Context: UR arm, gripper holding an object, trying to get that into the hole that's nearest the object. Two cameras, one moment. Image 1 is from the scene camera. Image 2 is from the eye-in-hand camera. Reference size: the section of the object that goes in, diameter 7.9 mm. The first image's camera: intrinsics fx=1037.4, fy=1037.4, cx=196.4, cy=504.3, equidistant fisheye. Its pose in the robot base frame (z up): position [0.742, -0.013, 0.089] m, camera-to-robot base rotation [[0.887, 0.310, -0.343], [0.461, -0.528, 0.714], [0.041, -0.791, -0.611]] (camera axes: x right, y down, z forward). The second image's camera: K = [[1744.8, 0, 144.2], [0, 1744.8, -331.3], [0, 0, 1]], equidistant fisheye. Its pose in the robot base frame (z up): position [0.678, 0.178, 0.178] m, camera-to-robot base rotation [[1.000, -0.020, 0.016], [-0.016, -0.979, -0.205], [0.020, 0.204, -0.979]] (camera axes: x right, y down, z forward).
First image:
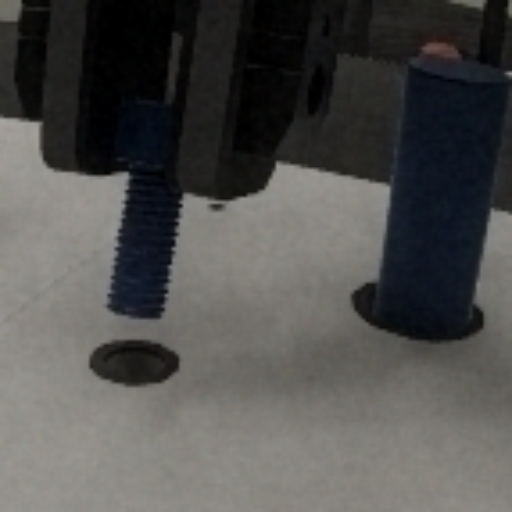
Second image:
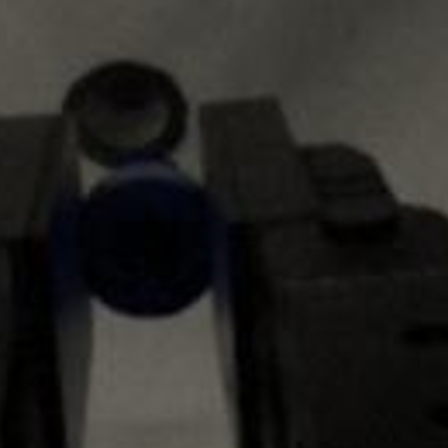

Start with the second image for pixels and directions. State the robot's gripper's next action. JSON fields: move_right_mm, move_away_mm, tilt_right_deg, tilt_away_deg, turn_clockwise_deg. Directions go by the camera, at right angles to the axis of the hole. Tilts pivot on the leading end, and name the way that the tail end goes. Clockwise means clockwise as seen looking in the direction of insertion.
{"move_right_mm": -1.9, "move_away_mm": -3.4, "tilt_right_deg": 1, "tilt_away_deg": 18, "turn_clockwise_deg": 0}
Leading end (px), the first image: (134, 312)
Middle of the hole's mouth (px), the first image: (134, 361)
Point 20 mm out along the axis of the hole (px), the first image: (135, 230)
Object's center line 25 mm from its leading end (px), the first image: (166, 126)
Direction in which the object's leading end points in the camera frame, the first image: [-0.17, 0.92, 0.35]
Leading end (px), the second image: (147, 189)
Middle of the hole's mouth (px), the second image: (125, 116)
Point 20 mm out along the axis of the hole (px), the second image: (128, 211)
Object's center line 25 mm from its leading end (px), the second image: (147, 242)
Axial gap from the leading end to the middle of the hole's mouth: 0.98 cm
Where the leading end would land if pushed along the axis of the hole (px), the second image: (145, 144)
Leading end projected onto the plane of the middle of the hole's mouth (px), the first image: (134, 375)
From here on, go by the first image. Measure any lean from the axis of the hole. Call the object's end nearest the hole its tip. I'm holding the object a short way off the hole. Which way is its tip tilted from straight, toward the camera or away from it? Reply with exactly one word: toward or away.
toward
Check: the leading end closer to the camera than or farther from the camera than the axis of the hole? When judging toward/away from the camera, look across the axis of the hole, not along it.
Closer
